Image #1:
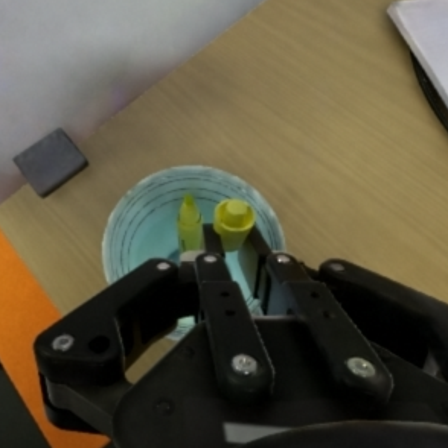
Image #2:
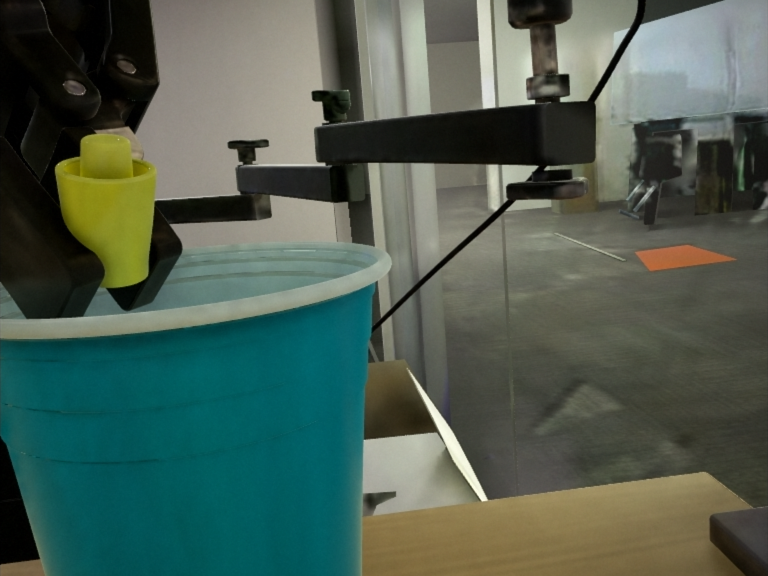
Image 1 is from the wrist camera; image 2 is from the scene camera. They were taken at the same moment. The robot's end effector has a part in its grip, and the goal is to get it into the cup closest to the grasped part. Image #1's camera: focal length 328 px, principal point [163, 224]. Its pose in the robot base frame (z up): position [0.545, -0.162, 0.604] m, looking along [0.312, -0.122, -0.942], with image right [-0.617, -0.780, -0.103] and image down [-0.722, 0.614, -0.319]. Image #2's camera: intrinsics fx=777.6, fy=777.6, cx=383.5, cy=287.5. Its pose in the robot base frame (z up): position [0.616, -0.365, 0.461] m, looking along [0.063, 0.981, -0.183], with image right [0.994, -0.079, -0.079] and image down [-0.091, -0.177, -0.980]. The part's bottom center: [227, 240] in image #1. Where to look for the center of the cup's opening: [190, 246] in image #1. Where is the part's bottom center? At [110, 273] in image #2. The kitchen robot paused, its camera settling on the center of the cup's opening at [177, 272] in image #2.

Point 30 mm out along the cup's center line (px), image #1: [189, 228]
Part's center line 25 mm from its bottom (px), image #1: [236, 210]
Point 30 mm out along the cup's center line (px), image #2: [160, 138]
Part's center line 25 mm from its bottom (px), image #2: [105, 153]
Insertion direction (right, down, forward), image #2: [0.08, 0.98, 0.18]
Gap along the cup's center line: 3.3 mm
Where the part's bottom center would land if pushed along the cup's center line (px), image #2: [113, 288]
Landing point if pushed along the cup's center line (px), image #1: [227, 241]
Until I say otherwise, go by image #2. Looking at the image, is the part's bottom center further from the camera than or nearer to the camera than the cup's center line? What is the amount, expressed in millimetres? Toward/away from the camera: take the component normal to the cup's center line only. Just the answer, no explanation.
Nearer, 13.2 mm
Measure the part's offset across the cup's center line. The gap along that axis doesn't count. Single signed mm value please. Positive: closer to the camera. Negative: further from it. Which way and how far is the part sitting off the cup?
13.2
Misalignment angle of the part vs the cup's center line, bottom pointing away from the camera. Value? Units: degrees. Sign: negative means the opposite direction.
15.5
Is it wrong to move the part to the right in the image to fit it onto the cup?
No
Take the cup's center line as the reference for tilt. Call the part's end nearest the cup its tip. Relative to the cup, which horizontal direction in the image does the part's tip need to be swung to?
Right
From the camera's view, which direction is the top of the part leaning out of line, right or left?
Right
